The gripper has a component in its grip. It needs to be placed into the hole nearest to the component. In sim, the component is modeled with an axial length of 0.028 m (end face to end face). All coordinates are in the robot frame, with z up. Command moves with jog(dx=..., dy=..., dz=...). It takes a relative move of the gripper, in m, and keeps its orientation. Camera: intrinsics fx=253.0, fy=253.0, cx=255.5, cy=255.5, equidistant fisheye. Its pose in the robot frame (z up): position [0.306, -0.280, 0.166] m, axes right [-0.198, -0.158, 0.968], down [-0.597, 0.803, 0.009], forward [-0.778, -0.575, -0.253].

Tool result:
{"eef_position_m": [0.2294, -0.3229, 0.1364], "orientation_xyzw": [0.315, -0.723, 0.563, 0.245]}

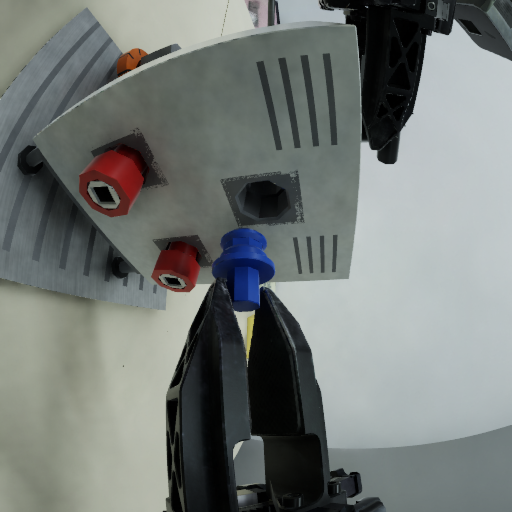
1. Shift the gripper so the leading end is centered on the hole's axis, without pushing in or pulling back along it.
jog(dx=0.0089, dy=-0.0005, dz=0.0086)
